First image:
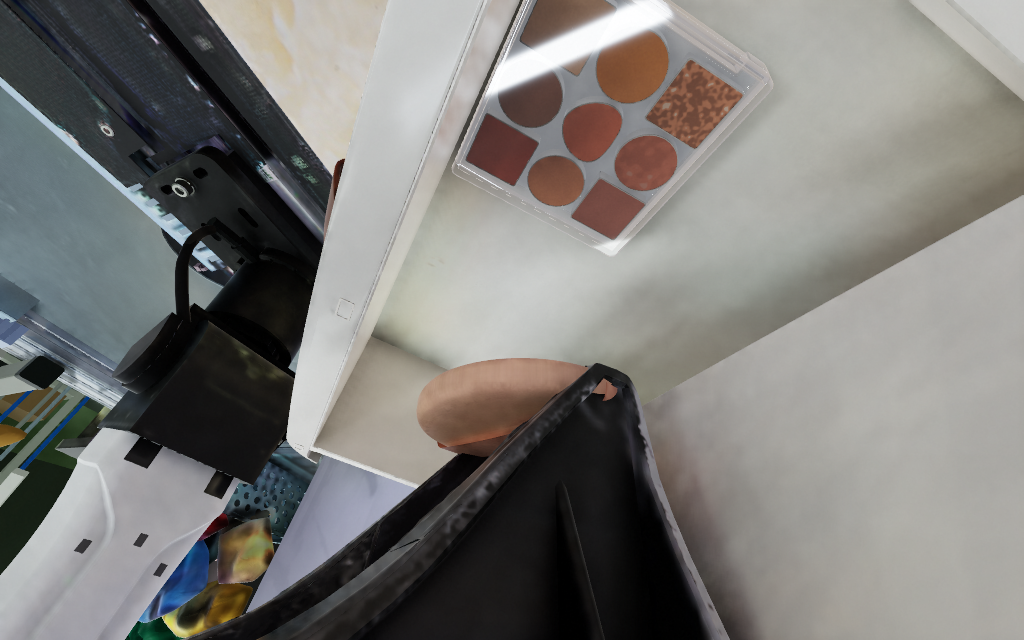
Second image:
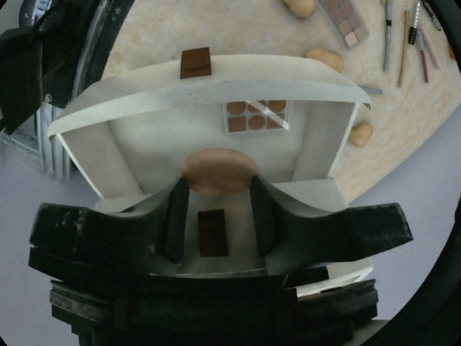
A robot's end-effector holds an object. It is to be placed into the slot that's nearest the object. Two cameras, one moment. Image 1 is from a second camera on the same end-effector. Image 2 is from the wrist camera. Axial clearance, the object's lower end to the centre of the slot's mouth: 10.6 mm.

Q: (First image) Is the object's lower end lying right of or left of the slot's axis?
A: right
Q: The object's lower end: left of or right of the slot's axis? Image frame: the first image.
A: right
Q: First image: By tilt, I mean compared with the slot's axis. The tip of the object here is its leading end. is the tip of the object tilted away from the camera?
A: no
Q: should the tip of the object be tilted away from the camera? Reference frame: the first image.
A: yes
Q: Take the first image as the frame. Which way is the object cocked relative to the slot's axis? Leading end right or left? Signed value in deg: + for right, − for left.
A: -10
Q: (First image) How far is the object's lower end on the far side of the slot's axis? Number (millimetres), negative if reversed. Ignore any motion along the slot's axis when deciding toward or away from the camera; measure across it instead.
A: -6.4
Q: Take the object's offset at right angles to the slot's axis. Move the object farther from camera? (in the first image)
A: Yes
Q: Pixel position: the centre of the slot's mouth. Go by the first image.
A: (496, 375)
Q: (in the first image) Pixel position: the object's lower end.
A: (525, 401)
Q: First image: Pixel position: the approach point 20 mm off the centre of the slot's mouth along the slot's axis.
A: (480, 434)
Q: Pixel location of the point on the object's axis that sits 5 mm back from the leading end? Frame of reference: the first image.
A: (524, 418)
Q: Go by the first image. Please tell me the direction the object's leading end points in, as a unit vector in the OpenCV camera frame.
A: [0.02, -0.84, 0.54]
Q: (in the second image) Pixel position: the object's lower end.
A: (219, 170)
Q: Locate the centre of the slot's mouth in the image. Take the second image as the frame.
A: (205, 155)
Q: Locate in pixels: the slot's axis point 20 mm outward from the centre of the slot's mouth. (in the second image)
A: (205, 174)
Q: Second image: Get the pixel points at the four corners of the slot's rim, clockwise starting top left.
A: (60, 133), (355, 102), (326, 177), (103, 197)
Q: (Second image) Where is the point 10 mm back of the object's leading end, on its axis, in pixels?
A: (219, 182)
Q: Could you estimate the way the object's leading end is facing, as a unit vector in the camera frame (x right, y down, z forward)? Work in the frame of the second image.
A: [-0.04, -0.86, 0.51]
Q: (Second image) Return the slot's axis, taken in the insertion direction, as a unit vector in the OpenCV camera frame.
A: [-0.09, -0.73, 0.68]
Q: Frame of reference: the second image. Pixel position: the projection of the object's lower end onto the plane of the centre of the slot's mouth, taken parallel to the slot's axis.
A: (218, 160)
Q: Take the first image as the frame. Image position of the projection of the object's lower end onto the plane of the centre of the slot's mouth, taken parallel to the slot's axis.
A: (531, 371)
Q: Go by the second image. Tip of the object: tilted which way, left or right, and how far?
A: 2° to the right
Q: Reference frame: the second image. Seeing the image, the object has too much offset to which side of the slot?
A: The right
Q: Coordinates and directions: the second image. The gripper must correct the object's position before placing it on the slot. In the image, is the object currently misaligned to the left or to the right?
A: To the right
